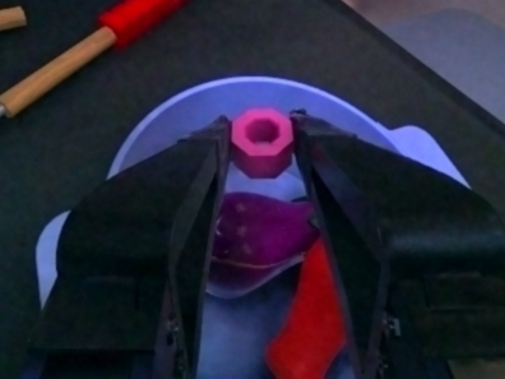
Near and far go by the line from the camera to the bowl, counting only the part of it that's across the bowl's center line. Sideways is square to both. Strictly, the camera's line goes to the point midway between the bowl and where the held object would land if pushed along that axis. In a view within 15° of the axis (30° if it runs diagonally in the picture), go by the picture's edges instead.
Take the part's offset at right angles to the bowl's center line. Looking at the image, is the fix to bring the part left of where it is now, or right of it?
The fix is to bring it right.
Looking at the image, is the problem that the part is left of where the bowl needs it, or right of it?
It's left of it.
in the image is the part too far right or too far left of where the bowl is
too far left
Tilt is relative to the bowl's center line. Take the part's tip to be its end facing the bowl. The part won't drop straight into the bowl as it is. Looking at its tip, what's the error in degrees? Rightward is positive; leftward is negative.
+15°
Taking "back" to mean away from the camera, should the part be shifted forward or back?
forward
